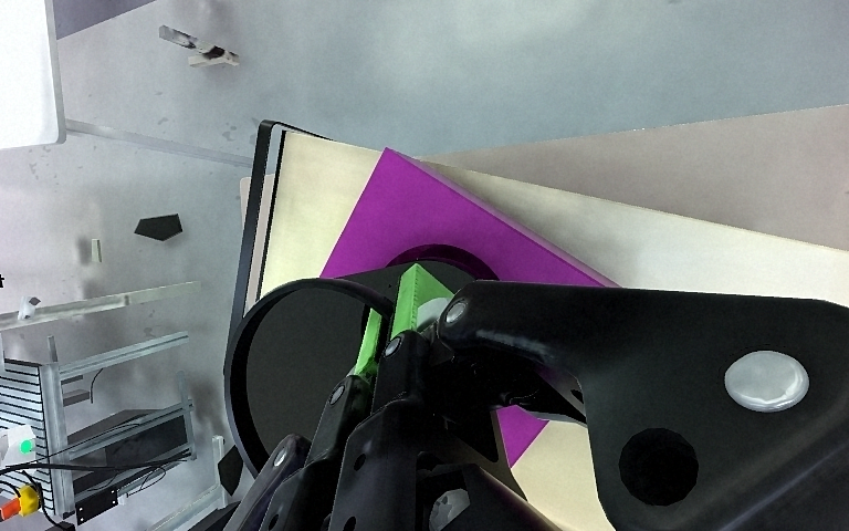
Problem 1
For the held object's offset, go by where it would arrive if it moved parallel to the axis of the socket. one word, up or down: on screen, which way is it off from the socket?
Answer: down

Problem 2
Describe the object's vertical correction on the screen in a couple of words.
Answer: Move it up
